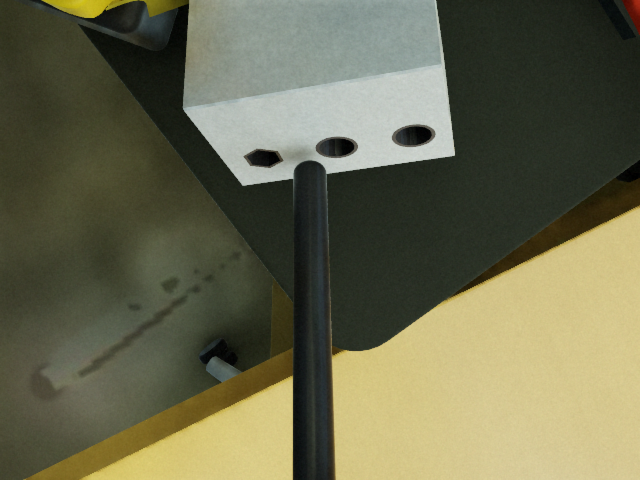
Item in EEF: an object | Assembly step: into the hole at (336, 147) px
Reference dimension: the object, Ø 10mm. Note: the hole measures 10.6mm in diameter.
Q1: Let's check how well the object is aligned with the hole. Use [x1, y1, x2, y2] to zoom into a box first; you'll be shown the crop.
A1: [210, 80, 400, 270]
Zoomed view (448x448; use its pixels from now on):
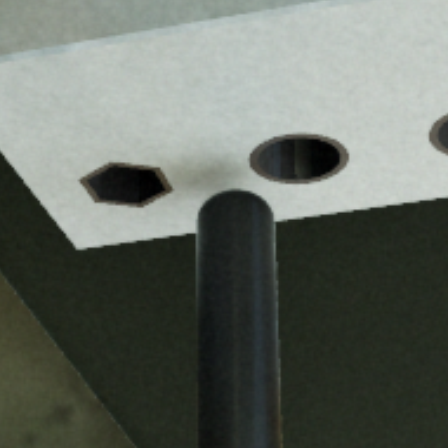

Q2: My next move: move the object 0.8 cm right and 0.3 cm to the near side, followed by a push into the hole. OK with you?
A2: No. Tilt the object's tail end 10° to the far side, pivoting on its leading end. Then make that move, and push it straight in.
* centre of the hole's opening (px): (299, 159)
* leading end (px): (235, 204)
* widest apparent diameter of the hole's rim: 83 px
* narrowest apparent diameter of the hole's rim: 42 px
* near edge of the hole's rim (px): (299, 137)
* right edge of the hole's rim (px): (340, 158)
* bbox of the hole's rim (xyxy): [257, 137, 340, 179]
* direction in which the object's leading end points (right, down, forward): [-0.02, -0.84, 0.54]
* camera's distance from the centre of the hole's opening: 21.0 cm
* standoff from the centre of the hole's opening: 0.5 cm
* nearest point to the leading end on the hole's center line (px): (300, 192)
